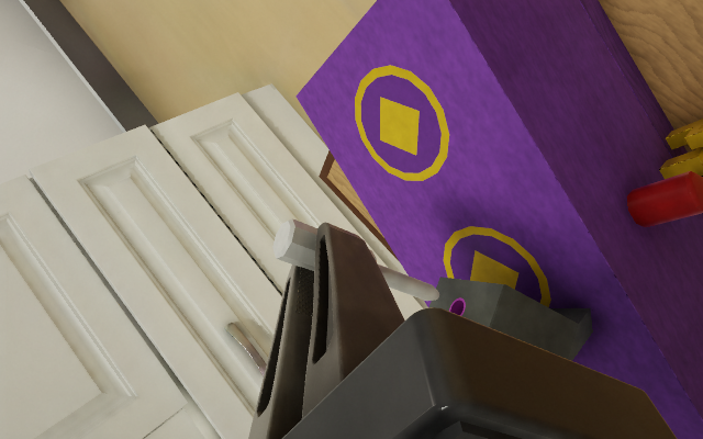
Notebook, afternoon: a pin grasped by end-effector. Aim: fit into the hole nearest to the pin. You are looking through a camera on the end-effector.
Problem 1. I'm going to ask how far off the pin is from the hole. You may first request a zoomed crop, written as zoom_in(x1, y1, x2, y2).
zoom_in(370, 130, 580, 340)
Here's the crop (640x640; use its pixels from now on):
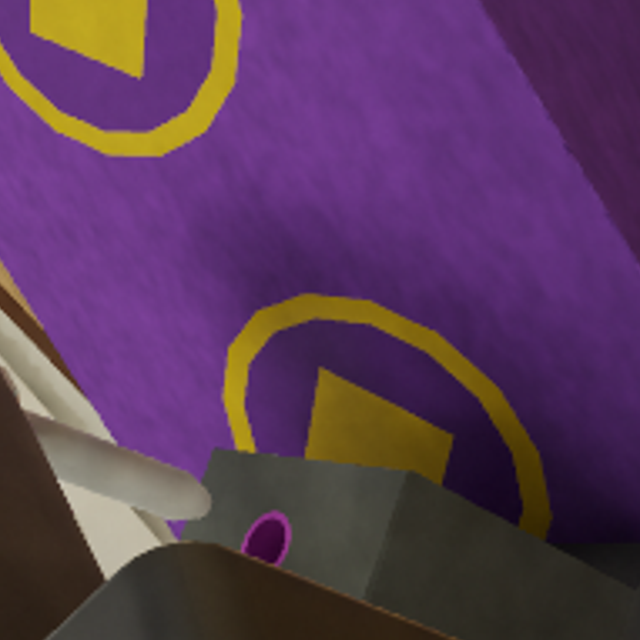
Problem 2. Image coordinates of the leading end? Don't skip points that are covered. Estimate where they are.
[203, 505]
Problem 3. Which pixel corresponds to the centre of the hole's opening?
[265, 545]
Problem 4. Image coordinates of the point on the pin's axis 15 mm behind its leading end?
[105, 468]
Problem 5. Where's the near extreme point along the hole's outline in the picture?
[281, 553]
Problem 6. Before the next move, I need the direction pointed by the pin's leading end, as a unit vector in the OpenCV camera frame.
[0.82, 0.35, 0.46]
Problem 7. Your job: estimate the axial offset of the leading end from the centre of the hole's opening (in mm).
18.3
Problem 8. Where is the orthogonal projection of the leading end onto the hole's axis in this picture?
[153, 491]
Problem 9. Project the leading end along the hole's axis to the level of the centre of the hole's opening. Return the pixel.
[319, 562]
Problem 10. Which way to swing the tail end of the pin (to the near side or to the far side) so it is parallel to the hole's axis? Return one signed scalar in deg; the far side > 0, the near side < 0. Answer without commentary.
7
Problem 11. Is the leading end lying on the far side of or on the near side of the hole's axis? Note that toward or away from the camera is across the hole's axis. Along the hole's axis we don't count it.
near side
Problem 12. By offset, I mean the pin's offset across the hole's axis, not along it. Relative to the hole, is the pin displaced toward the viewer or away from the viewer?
Toward the viewer
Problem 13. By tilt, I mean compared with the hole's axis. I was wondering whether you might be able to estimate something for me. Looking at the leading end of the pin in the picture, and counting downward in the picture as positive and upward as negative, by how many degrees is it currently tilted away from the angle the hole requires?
-5°
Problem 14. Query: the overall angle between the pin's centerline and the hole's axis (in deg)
8
